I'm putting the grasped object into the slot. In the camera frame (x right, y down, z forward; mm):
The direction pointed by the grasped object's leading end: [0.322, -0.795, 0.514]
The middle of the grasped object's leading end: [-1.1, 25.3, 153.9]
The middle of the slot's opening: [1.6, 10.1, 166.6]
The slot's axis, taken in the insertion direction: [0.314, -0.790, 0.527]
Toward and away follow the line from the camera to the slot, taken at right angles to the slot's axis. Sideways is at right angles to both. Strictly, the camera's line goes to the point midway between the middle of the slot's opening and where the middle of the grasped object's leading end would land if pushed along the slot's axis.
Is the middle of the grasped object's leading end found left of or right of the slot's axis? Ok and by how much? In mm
right, 3.3 mm
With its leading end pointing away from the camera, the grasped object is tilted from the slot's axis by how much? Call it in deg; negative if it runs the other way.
-1
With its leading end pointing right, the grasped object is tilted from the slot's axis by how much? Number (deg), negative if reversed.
0
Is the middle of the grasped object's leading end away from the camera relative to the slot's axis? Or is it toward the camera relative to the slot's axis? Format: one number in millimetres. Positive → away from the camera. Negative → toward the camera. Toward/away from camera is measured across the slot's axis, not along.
-2.7
